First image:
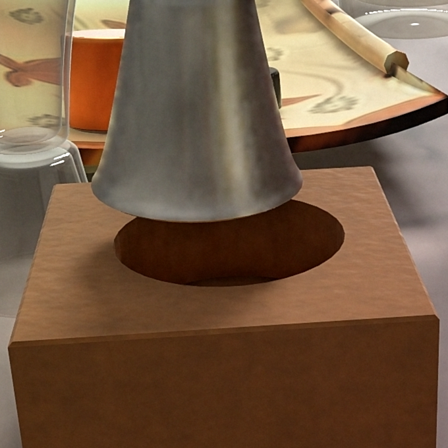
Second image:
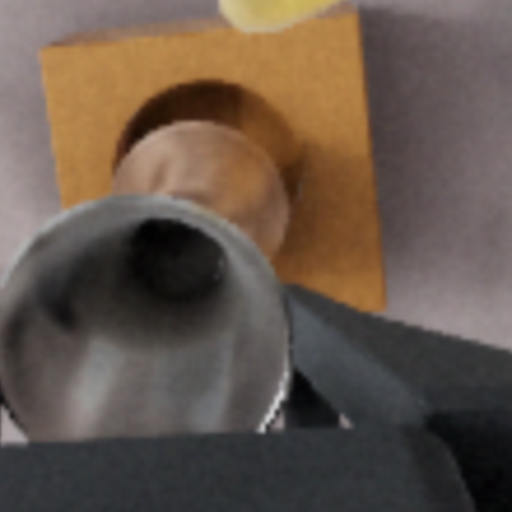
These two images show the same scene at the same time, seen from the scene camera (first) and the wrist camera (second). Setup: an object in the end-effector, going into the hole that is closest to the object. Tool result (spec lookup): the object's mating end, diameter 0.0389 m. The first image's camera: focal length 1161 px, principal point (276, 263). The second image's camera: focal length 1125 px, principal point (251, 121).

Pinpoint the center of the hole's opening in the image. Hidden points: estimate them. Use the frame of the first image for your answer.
(229, 236)

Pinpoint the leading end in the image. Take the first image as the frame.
(197, 183)

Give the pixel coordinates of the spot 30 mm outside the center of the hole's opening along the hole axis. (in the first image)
(220, 80)

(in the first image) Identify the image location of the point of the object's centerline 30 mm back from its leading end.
(192, 22)

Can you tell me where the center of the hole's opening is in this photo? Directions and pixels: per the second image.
(208, 174)

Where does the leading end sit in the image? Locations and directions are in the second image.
(198, 209)

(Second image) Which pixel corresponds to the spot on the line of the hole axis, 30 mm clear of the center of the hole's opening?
(195, 207)

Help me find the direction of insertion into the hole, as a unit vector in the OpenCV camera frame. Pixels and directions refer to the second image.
[0.05, -0.17, 0.98]

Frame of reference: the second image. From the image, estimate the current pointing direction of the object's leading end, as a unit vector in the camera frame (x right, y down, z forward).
[0.04, -0.14, 0.99]

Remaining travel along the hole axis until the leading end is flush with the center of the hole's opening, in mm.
10 mm

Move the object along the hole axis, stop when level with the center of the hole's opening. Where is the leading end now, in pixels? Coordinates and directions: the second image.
(202, 198)

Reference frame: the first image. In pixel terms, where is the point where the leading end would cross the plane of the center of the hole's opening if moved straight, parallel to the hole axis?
(200, 234)

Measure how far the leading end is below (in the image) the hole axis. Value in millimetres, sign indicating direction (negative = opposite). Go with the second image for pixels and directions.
+5

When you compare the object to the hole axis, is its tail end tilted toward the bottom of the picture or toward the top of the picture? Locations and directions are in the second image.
up

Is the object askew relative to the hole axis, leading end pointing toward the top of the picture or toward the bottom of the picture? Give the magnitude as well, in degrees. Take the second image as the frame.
down, 2 deg

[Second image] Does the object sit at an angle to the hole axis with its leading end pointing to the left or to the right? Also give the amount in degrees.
0 deg
